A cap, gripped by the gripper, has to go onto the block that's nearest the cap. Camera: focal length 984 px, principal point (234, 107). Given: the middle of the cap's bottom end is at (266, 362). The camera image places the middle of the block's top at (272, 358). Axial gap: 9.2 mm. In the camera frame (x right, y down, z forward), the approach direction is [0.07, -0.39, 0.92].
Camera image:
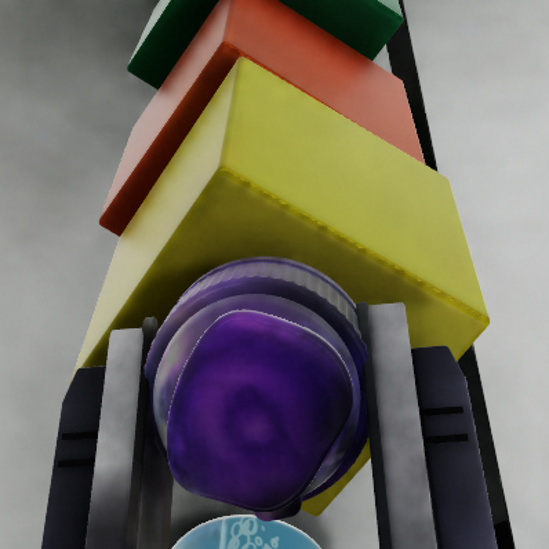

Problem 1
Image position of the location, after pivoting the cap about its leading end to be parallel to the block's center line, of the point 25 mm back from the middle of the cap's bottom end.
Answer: (258, 486)

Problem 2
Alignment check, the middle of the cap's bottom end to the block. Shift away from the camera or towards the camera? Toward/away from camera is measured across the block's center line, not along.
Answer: Away

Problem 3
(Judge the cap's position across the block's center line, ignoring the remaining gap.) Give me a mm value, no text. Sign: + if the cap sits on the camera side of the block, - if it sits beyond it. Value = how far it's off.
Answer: 6.2

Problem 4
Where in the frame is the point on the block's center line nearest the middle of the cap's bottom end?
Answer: (270, 395)

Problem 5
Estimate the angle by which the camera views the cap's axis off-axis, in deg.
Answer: 15°

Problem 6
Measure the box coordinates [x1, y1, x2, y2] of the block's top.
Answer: [65, 164, 495, 523]

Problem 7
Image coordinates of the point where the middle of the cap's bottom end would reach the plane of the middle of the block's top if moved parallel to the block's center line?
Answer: (268, 325)

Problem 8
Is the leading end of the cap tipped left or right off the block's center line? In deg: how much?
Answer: Right, 3°

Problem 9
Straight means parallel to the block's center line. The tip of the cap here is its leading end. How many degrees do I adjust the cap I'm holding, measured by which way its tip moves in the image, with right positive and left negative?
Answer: -3°

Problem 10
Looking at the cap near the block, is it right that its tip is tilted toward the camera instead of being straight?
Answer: No

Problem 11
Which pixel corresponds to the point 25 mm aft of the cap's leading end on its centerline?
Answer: (252, 413)

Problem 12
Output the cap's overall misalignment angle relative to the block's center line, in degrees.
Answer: 23°
